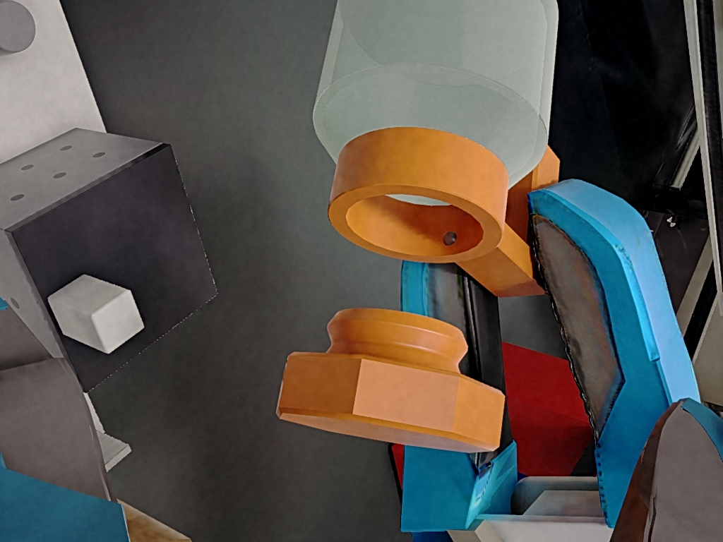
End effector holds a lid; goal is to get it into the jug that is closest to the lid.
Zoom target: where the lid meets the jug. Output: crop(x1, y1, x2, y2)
crop(220, 120, 640, 540)
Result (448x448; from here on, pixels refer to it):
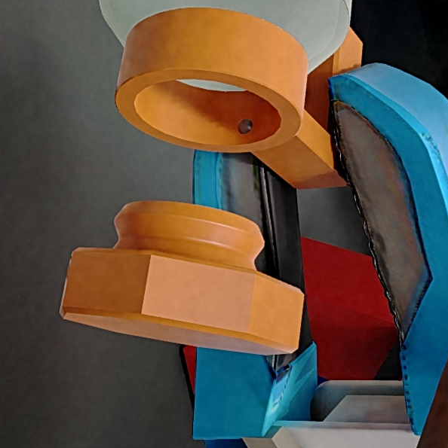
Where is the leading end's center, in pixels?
(190, 219)
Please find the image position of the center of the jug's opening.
(206, 114)
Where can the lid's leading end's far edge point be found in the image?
(188, 233)
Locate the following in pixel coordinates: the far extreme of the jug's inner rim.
(202, 143)
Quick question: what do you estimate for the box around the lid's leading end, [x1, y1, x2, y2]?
[120, 199, 262, 237]
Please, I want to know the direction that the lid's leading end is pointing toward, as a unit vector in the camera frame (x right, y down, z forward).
[0.17, -0.95, 0.27]
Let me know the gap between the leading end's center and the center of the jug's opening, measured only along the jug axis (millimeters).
24.3
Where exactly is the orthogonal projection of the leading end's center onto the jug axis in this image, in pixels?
(190, 222)
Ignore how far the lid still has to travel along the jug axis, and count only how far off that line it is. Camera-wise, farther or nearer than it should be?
Nearer
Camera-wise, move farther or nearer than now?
Farther
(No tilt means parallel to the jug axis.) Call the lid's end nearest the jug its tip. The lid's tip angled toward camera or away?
toward
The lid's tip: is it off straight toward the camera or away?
Toward, by 6°.
